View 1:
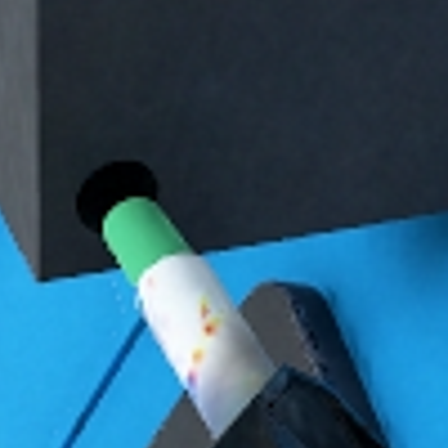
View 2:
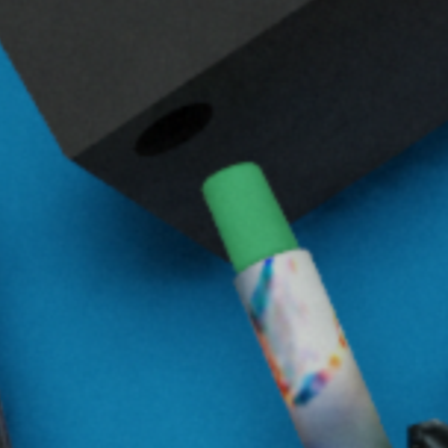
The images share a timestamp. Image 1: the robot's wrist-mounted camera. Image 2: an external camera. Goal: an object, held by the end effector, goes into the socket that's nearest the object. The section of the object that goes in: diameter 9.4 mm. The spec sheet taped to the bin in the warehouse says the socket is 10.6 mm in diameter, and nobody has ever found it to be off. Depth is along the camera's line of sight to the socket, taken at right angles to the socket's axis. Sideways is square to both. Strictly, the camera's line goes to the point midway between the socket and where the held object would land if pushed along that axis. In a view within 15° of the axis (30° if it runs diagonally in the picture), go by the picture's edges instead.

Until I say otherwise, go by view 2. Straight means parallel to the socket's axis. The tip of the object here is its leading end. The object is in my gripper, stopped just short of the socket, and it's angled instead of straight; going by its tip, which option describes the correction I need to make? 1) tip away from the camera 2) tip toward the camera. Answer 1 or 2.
1
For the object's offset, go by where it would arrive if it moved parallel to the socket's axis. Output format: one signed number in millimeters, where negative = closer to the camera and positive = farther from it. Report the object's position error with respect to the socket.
-2.1
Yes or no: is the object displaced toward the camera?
Yes
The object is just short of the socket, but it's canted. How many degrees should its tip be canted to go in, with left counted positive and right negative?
+8°
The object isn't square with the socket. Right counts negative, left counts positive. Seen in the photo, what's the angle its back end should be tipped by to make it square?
-8°
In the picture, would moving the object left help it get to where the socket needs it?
Yes
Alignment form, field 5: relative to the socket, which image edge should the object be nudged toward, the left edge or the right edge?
Left edge
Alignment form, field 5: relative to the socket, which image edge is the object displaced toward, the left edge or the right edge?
Right edge
